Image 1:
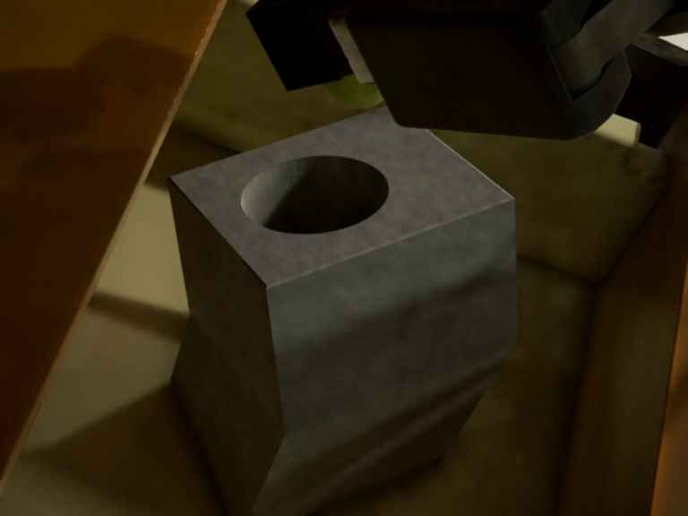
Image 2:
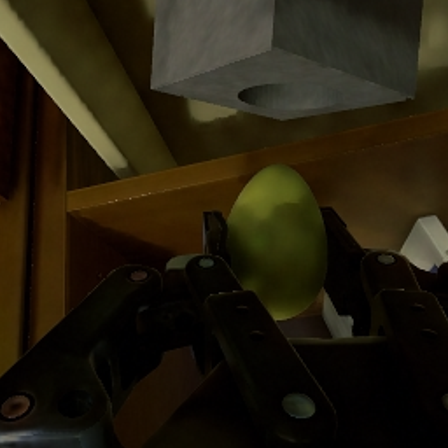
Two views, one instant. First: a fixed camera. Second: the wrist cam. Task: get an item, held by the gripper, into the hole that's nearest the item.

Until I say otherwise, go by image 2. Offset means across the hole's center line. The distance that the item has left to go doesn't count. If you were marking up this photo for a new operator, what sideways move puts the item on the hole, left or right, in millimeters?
Right, 2.1 mm
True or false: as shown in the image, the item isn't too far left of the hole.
False
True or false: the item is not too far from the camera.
True
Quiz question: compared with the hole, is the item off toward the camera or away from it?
Toward it
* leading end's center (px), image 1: (362, 104)
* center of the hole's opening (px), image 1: (314, 193)
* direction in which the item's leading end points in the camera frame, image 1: [0.08, 0.82, 0.57]
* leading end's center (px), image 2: (278, 164)
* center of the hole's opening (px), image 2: (289, 97)
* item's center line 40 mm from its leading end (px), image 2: (271, 279)
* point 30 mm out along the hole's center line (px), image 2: (283, 178)
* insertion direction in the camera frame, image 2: [0.07, -1.00, -0.04]
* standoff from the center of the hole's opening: 26.4 mm
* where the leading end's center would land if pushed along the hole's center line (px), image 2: (284, 87)
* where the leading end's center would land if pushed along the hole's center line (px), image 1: (369, 193)
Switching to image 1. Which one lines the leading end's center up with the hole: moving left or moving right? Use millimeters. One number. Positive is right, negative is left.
-14.4
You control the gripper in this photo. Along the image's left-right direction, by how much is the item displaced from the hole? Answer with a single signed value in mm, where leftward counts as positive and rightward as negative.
-14.4 mm
